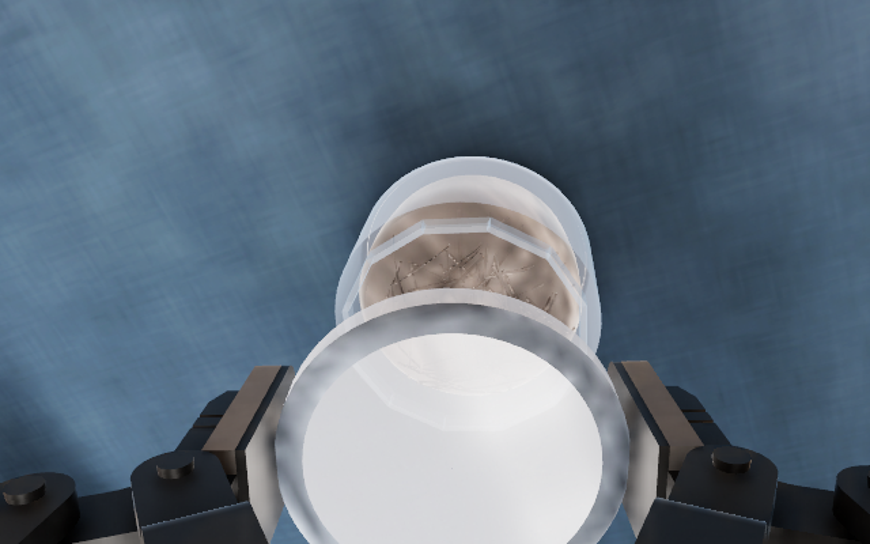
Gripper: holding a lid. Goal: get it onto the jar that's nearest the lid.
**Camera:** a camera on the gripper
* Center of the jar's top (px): (464, 336)
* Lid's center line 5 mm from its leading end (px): (451, 461)
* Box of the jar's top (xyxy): [341, 225, 588, 431]
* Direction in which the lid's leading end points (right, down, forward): [0.02, -0.36, 0.93]
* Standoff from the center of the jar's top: 37 mm
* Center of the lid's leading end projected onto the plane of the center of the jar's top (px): (466, 333)
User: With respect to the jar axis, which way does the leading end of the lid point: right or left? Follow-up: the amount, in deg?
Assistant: Left, 4°
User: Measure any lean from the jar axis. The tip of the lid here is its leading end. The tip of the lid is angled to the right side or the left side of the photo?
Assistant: It is angled to the left side.
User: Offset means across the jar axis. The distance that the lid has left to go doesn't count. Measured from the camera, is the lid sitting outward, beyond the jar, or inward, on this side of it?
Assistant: Inward
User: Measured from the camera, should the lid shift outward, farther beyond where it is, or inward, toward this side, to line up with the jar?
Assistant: Outward
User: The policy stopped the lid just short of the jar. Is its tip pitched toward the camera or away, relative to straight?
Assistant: Its tip is pitched away from the camera.
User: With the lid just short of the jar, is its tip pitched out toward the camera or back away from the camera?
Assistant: Back away from the camera
